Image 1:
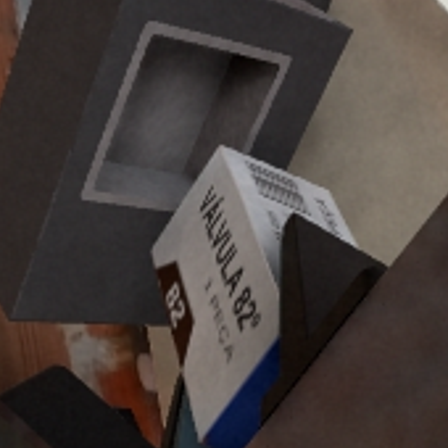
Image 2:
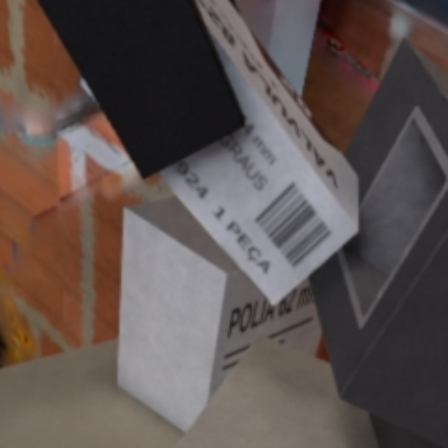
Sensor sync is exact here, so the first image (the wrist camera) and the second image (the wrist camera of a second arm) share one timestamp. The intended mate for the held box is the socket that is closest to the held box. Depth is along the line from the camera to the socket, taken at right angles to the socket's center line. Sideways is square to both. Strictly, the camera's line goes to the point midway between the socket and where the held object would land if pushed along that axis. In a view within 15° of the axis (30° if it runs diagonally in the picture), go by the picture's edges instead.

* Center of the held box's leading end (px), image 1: (239, 220)
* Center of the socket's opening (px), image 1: (188, 126)
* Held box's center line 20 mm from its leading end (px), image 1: (255, 264)
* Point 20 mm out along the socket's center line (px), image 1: (229, 164)
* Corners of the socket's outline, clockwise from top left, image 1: (152, 26), (280, 65), (216, 208), (91, 190)
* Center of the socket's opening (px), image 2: (388, 218)
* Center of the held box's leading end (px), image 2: (316, 242)
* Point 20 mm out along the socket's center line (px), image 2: (328, 178)
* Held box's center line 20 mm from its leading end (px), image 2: (272, 185)
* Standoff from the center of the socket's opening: 7.9 mm
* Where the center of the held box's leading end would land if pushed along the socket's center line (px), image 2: (337, 255)
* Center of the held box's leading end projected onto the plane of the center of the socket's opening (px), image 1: (224, 205)
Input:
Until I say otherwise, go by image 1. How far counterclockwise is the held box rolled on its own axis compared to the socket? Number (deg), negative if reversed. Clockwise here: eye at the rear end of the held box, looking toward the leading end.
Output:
-6
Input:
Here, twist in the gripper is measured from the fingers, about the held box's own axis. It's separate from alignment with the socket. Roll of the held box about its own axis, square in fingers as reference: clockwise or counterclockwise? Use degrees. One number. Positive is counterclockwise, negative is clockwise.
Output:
-1
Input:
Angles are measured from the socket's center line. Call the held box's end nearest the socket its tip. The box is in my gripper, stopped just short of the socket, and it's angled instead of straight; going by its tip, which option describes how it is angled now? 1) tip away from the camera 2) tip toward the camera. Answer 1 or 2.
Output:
1
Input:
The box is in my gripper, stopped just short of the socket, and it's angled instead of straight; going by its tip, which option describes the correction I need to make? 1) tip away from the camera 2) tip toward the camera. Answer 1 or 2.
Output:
2
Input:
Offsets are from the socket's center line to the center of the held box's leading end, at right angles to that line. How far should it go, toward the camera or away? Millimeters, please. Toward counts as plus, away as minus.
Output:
+27.8 mm
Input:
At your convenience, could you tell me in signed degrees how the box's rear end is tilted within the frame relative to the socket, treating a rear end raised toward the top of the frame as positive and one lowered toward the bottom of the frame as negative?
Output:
-14°
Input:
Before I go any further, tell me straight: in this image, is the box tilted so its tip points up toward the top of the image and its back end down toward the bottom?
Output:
Yes
